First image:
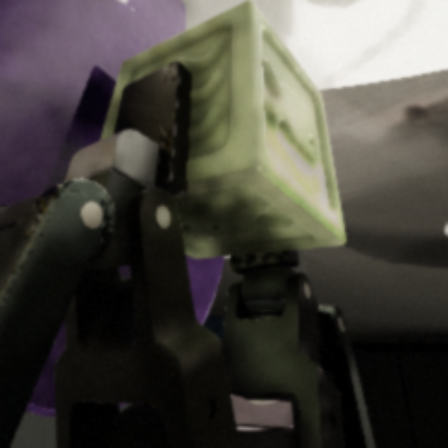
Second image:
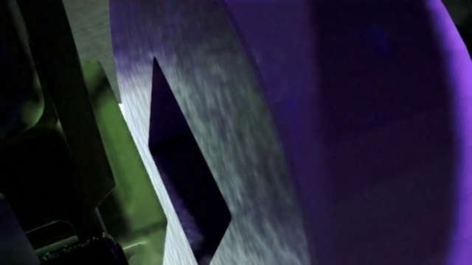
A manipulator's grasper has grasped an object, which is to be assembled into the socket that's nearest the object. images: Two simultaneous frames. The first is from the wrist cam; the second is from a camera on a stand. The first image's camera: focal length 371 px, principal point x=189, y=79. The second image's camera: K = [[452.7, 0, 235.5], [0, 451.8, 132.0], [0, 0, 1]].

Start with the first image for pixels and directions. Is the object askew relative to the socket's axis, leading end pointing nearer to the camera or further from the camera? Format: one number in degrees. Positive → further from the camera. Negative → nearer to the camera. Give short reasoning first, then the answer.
If it were straight, the object would be seen about 50° from end-on
It's seen about 51° from end-on
Its tail end leans 51 - 50 = 1° further from the camera, so its leading end points nearer to the camera
So: -1
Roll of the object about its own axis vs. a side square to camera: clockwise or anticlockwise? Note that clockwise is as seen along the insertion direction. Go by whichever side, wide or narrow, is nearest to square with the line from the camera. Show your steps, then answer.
Across its leading end, its midline runs from x=144, y=237 to x=167, y=99
Square to the camera, that would run from x=177, y=236 to x=138, y=87
So it's rolled about 35° clockwise
So: clockwise
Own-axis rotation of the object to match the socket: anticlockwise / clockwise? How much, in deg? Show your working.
Across its leading end, its midline runs from x=144, y=237 to x=167, y=99
Matched to the socket, that would run from x=142, y=236 to x=168, y=100
So it's rolled about 2° anticlockwise
So: clockwise, 2 deg
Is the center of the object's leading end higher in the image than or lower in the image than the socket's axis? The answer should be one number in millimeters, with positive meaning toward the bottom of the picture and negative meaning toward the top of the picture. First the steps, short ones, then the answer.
Leading end at x=157, y=159, socket at x=126, y=158
Gap along the axis ≈ 14.7 mm
Pushed straight in, it lands at x=128, y=167
Its miss has a component of 8.4 px toward the bottom of the picture
Scale that way ≈ 2.67 px/mm
Offset = 8.4 / 2.67 = 3.1 mm
So: 3.1
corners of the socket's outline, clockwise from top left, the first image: x=94, y=63, x=179, y=133, x=159, y=257, x=40, y=200
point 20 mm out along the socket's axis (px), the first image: x=166, y=147
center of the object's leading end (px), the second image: x=133, y=180
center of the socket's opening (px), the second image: x=180, y=174
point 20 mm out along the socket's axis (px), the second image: x=118, y=194
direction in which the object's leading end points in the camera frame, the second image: [0.88, -0.28, 0.37]
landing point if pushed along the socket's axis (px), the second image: x=178, y=165
